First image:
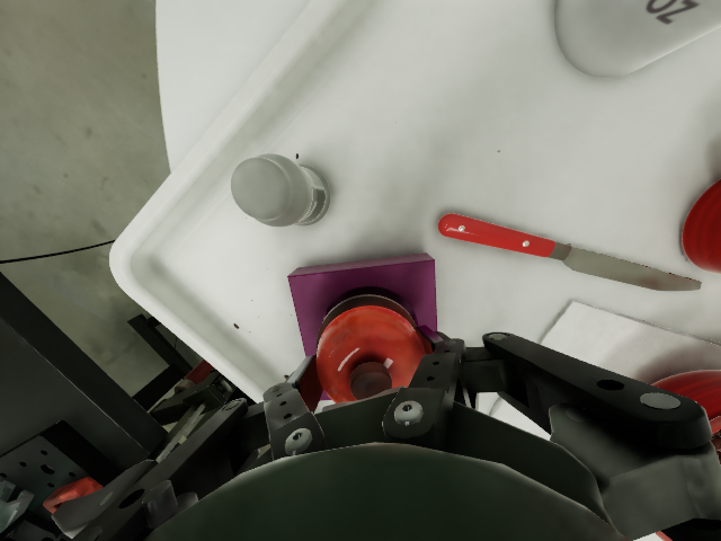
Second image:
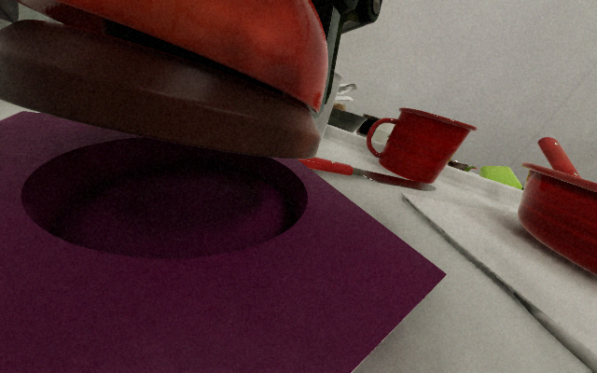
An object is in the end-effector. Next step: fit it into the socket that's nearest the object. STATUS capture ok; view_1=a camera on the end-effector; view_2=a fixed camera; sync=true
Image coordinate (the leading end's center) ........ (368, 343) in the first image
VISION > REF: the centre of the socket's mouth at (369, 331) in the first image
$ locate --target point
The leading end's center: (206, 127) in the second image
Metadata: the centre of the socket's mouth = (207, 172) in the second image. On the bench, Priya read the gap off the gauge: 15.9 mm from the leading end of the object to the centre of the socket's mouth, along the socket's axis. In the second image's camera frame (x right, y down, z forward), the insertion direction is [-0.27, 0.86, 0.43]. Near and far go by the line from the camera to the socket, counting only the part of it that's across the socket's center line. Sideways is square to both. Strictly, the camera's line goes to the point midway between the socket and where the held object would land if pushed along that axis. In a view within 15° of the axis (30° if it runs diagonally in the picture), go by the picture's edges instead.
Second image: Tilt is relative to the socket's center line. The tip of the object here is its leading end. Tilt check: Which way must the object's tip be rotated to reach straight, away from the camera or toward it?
The tip must be rotated 9° away from the camera.
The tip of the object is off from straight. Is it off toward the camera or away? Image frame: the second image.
toward
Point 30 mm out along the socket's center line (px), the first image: (369, 356)
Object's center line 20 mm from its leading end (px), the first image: (369, 358)
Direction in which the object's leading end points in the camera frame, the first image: [-0.01, -0.12, 0.99]
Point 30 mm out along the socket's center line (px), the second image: (212, 78)
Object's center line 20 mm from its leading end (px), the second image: (213, 56)
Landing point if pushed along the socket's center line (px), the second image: (204, 172)
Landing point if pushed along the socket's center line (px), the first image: (368, 331)
